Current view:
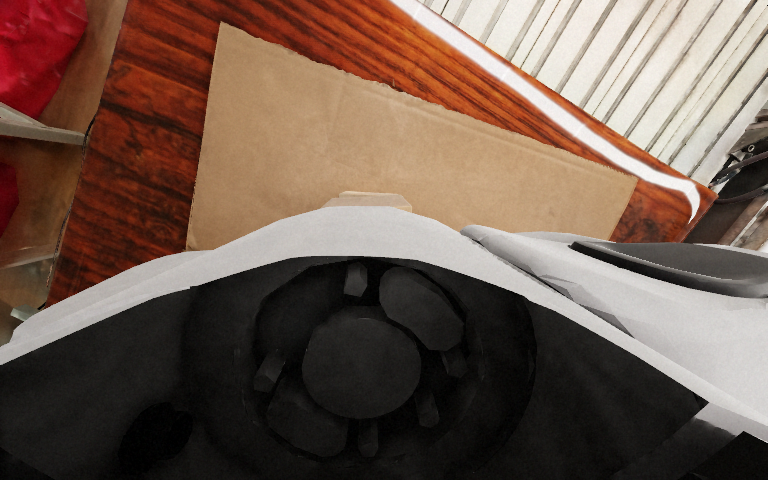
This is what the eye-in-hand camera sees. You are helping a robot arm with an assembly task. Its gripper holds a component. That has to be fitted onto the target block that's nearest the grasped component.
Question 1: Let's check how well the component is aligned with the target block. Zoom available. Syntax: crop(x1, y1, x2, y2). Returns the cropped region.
crop(330, 170, 460, 300)
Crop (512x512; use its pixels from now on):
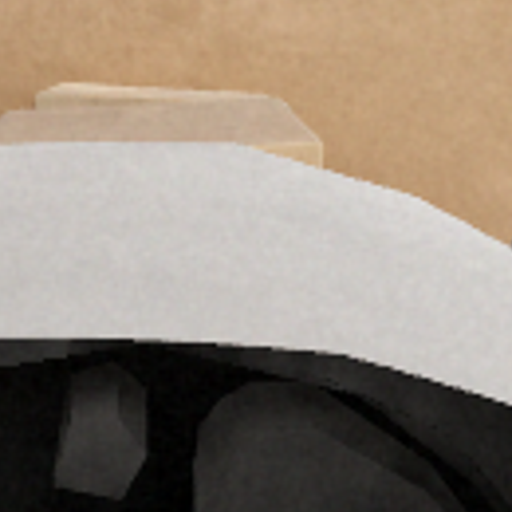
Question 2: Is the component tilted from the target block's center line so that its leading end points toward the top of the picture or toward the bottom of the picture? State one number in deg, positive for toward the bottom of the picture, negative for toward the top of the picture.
-4
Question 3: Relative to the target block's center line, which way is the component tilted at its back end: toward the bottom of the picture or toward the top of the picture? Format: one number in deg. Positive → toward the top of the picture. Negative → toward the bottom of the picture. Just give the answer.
-4
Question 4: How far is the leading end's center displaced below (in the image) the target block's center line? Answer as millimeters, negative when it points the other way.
1.1
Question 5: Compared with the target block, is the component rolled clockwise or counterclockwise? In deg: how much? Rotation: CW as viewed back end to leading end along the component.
6° counterclockwise
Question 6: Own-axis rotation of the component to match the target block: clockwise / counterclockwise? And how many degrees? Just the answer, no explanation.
6° clockwise
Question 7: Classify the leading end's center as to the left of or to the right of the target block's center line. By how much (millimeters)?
1.0 mm left
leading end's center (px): (152, 241)
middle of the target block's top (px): (157, 228)
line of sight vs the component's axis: 15°
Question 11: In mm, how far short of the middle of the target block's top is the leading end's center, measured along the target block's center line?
Unclear when looking along the axis: probably 6 to 30 mm. A side view would settle it.
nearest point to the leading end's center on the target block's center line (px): (156, 236)
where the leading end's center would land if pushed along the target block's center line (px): (153, 233)
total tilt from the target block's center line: 4°
